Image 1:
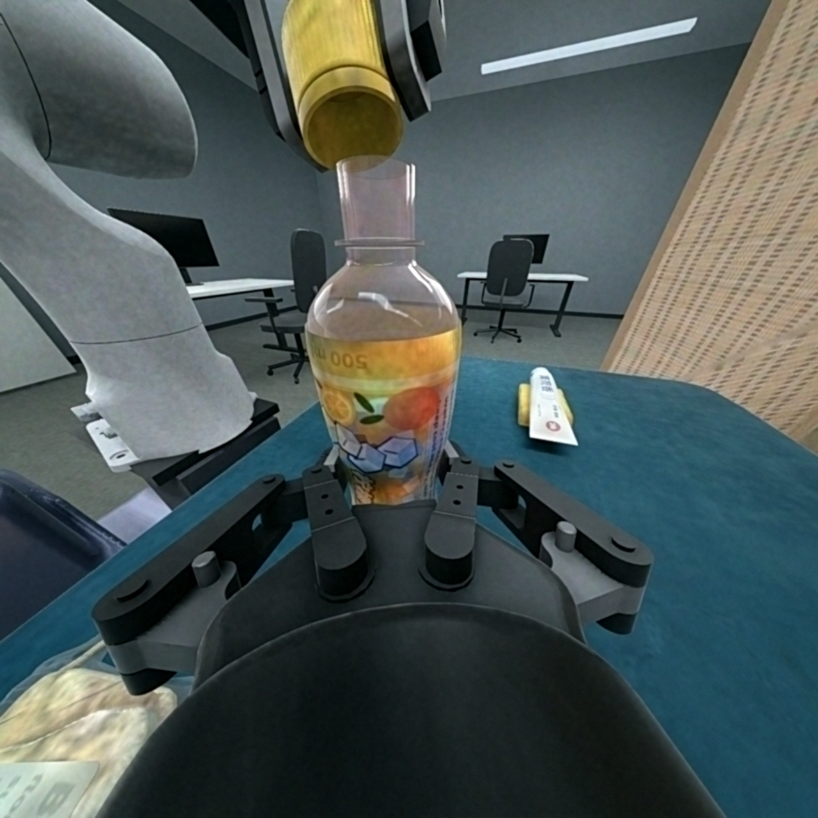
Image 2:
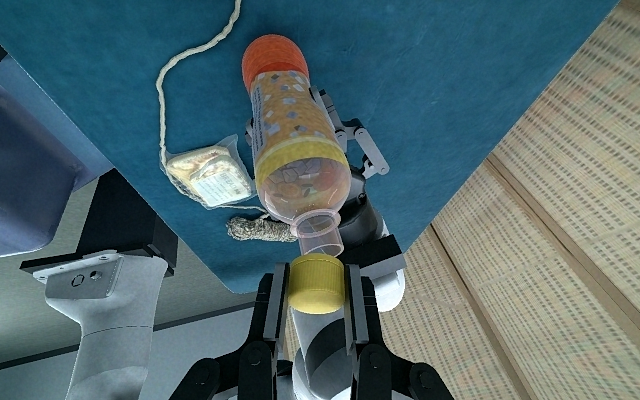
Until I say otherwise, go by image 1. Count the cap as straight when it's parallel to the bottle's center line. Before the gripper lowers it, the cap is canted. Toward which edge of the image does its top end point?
Left

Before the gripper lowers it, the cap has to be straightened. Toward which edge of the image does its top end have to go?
Right

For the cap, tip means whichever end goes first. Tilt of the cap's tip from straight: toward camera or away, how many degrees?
Toward, 17°

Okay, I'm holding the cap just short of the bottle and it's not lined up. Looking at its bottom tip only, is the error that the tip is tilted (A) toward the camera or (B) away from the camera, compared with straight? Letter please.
A

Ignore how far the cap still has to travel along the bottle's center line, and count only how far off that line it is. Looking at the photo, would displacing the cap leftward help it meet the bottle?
No
